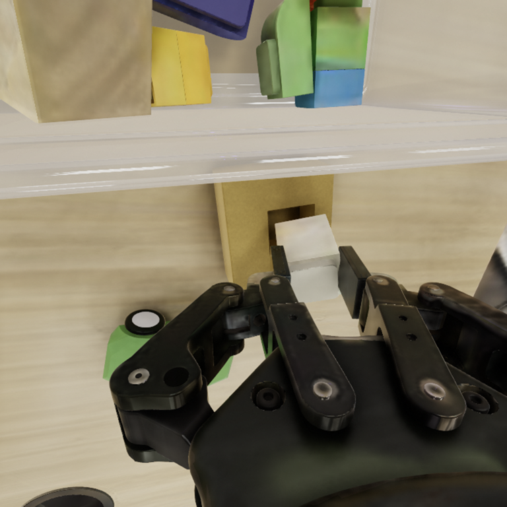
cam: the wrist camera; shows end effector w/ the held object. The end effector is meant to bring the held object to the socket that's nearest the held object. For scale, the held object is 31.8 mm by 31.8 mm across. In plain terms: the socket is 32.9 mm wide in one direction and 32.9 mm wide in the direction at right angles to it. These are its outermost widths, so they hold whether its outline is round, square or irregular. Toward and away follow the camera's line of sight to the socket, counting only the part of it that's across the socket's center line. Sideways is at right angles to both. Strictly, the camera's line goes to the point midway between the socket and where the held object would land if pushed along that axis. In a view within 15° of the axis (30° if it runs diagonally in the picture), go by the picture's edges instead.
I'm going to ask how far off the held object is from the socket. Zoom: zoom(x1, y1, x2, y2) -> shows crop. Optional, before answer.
zoom(260, 200, 400, 340)
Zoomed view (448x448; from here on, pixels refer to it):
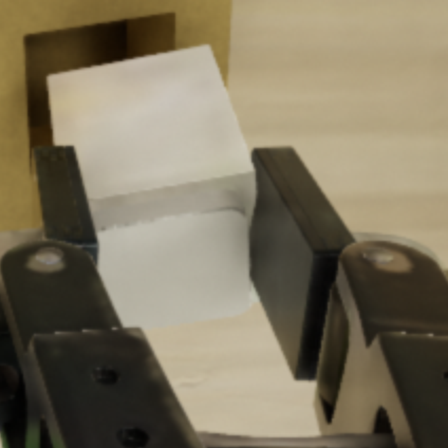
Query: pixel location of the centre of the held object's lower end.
(136, 123)
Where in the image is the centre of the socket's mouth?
(101, 97)
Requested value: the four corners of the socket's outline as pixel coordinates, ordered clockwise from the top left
(23, 35), (175, 11), (172, 154), (30, 180)
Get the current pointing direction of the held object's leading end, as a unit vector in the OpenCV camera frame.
[-0.01, -0.64, 0.77]
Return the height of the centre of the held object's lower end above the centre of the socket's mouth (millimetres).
9.7 mm
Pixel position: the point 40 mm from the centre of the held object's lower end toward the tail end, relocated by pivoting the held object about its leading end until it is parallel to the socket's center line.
(231, 213)
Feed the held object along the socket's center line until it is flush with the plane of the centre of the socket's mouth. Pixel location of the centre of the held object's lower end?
(118, 106)
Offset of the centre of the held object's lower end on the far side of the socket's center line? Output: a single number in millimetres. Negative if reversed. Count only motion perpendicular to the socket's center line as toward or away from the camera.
+4.5
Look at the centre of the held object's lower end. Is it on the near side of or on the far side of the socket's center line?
far side
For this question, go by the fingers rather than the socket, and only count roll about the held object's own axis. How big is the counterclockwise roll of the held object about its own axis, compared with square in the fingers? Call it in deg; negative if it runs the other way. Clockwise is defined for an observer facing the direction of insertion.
+11.7
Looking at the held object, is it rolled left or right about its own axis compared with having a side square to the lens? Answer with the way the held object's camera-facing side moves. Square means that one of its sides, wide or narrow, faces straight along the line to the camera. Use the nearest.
right
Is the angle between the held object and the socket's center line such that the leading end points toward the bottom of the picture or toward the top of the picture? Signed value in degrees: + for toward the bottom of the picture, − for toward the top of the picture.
-19.6
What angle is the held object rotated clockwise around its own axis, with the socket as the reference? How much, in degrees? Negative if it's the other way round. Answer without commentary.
-10.6
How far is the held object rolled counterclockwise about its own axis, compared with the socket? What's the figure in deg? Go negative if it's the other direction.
+10.6
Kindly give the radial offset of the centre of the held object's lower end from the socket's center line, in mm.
4.6 mm
